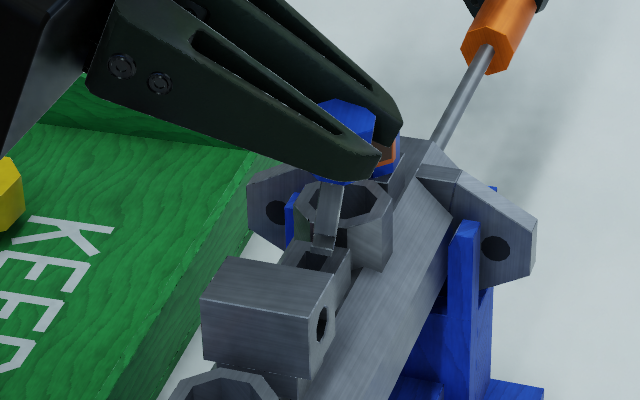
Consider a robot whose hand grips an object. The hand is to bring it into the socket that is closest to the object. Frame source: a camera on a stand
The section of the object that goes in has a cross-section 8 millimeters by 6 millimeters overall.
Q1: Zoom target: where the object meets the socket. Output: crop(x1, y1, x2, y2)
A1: crop(230, 150, 380, 300)
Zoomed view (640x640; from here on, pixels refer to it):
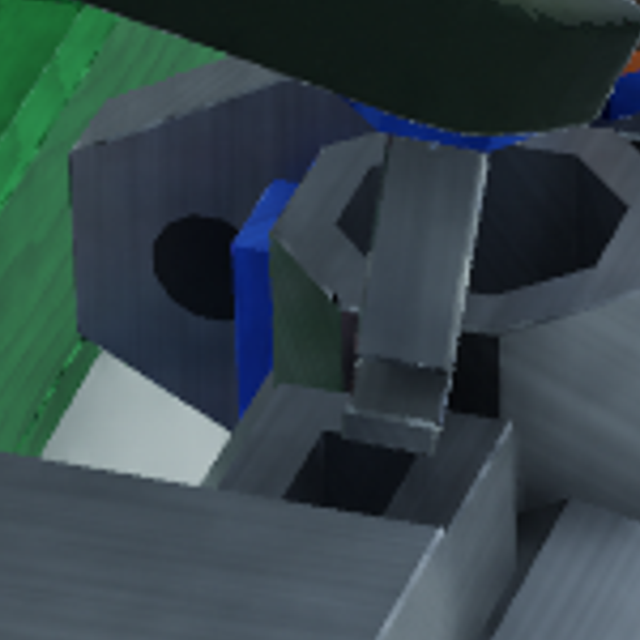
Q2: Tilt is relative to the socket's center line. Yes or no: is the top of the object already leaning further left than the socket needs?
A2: no
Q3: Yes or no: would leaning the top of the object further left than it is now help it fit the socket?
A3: yes
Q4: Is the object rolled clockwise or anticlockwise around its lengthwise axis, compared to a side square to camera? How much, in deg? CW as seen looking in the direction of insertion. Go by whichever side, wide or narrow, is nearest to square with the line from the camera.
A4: Clockwise, 3°
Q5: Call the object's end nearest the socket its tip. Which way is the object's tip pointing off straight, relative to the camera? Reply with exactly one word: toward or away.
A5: away
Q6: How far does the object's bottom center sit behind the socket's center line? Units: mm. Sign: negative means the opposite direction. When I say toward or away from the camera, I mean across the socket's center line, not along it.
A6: -2
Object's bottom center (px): x=395, y=412
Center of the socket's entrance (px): x=351, y=475
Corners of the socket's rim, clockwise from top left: x=322, y=429, x=423, y=446, x=379, y=522, x=277, y=504
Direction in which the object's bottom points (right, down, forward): [-0.13, 0.80, 0.59]
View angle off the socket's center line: 56°
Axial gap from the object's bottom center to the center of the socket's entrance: 6 mm
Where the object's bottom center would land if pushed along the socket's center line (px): x=397, y=487
